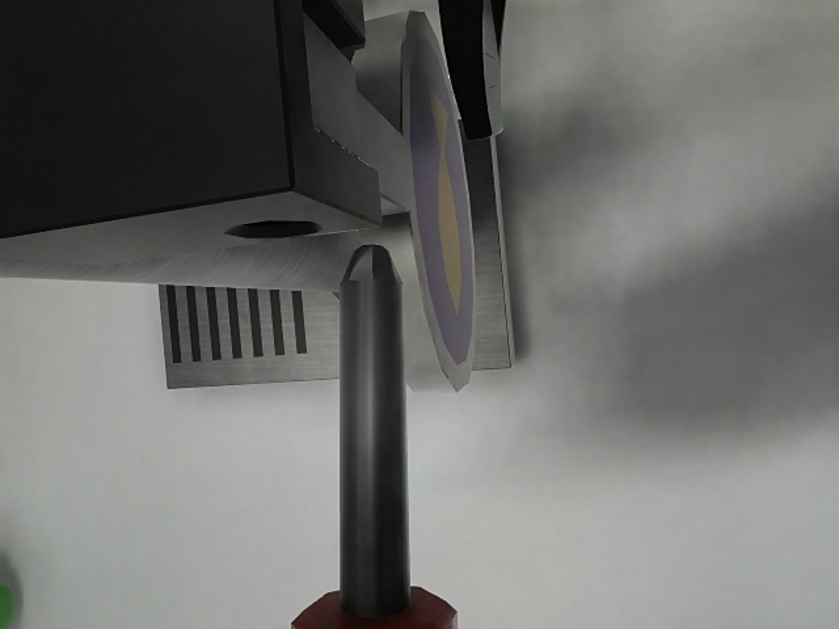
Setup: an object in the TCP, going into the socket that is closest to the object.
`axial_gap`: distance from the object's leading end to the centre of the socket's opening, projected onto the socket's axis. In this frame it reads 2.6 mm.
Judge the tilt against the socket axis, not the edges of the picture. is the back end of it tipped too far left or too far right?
left
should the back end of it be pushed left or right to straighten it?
right
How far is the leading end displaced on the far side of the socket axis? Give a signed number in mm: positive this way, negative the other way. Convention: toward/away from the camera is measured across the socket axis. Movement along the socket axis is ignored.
1
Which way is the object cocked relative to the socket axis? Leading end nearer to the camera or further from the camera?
further
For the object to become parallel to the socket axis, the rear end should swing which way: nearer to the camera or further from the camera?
further
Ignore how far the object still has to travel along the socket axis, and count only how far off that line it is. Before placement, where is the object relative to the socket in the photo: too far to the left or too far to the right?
It's too far to the right.
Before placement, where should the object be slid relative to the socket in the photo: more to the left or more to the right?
It should be slid more to the left.
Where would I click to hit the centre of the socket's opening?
[275, 226]
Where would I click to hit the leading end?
[371, 248]
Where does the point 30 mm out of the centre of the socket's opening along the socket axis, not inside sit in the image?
[302, 532]
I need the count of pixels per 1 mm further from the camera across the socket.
2.1
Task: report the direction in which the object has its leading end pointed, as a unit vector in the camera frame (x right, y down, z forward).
[-0.03, -0.98, 0.17]
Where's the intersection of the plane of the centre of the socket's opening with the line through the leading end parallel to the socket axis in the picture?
[369, 222]
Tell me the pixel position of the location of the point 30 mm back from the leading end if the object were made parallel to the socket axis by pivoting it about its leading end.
[397, 539]
